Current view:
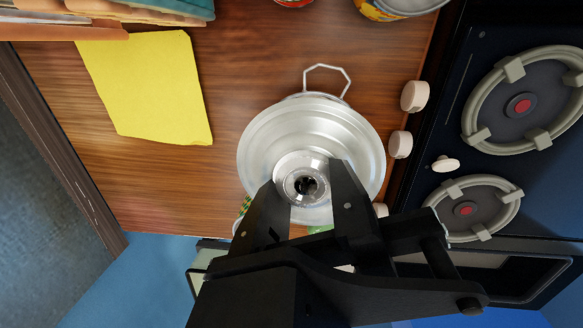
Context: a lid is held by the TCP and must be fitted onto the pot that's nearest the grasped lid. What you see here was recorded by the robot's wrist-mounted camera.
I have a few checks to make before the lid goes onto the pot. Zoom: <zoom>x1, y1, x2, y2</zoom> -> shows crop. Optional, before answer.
<zoom>180, 0, 500, 320</zoom>
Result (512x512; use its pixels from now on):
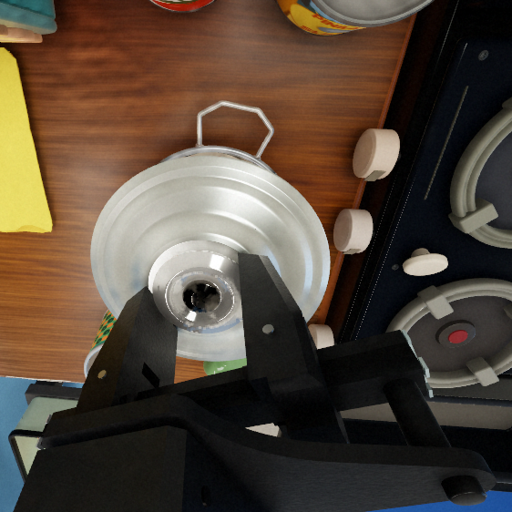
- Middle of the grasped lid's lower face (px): [204, 273]
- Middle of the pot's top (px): [208, 233]
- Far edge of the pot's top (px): [208, 301]
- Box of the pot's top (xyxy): [126, 145, 294, 300]
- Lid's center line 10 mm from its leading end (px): [202, 288]
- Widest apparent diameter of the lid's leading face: 237 px
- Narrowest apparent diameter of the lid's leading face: 202 px
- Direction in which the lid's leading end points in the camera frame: [0.14, -0.50, 0.85]
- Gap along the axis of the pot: 68.6 mm
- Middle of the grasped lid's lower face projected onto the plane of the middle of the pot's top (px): [205, 209]
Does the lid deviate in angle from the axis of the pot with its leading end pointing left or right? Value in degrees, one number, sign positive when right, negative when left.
4
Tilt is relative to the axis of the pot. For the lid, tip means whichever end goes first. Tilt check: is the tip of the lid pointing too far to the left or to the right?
right
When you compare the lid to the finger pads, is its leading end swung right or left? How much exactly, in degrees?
0 deg
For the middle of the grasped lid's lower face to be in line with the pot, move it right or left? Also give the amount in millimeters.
1.7 mm right
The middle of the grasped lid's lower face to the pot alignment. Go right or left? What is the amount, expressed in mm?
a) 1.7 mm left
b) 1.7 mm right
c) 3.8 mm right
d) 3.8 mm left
b
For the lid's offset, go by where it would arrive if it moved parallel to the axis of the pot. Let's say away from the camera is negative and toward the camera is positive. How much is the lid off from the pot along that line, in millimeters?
+14.8 mm
